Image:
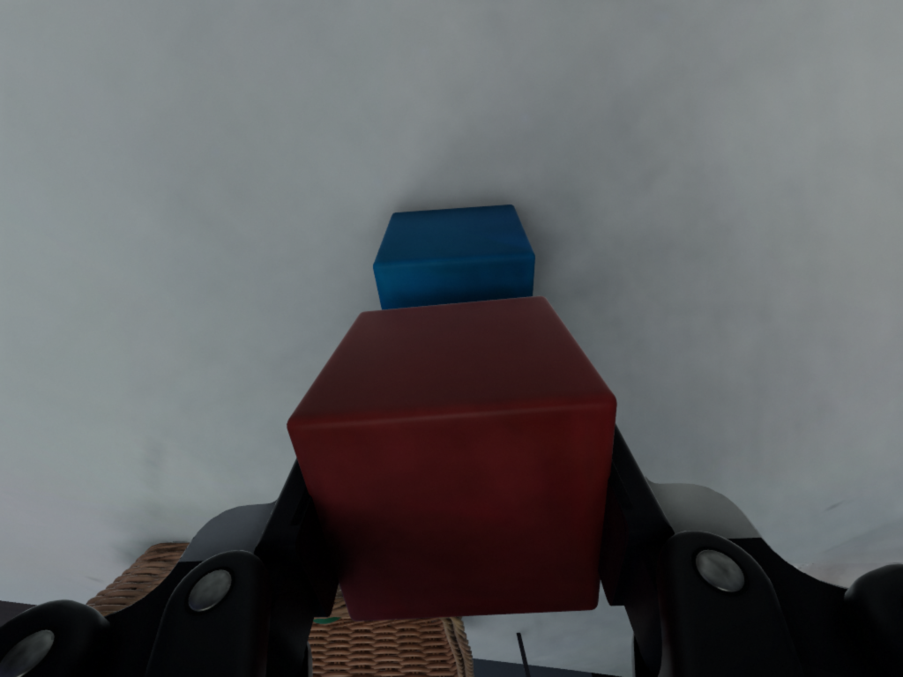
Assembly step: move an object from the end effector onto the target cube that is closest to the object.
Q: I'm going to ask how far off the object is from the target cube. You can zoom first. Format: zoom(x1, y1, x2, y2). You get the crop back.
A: zoom(160, 157, 680, 677)
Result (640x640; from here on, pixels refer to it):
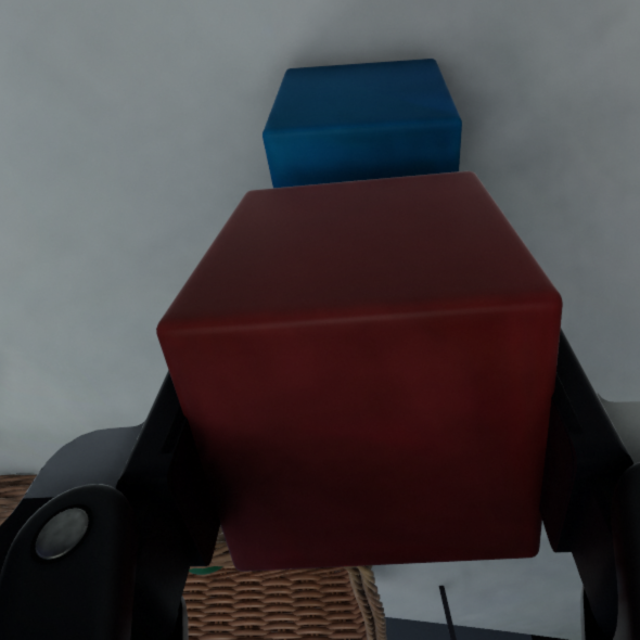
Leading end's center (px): (368, 278)
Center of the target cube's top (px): (366, 209)
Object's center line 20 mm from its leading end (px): (369, 330)
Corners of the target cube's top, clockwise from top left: (259, 132), (464, 119), (453, 271), (291, 280)
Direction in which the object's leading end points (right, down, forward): [0.01, -0.41, 0.91]
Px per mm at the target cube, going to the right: 3.6
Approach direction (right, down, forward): [0.00, -0.60, 0.80]
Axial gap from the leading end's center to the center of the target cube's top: 24.9 mm
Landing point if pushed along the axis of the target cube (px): (367, 216)
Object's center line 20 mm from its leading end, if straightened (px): (370, 346)
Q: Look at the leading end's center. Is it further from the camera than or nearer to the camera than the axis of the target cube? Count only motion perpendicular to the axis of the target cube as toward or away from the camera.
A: Further
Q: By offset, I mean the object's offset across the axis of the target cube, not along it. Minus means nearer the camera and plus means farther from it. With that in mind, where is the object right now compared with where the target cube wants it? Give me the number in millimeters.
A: +2.3 mm
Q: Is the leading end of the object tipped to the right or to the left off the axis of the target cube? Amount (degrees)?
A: 0 degrees
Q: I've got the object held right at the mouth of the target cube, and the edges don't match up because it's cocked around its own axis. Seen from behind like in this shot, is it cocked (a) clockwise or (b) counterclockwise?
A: b
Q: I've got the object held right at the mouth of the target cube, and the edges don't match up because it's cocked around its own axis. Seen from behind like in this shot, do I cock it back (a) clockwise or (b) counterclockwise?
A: a
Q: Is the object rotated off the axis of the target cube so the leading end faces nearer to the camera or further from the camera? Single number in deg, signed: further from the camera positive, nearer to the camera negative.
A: 13
